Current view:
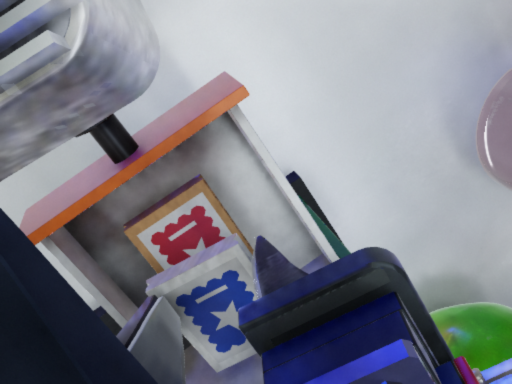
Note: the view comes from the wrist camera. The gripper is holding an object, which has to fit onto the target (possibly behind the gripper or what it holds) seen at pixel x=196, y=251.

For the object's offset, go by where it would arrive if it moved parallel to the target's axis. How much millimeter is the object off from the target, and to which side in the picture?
3.6 mm to the right

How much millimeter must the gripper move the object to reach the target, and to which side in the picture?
3.6 mm to the left

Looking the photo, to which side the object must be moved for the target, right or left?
Left

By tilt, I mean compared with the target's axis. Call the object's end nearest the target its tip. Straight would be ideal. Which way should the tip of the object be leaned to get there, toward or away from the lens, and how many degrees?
Away from the lens, 8.5°

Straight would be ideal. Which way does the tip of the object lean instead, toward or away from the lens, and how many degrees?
Toward the lens, 8.5°

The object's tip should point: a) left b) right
a

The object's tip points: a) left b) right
b

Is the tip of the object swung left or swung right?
It's swung right.

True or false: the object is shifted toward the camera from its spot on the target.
False

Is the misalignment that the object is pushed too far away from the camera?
Yes

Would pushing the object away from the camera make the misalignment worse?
Yes
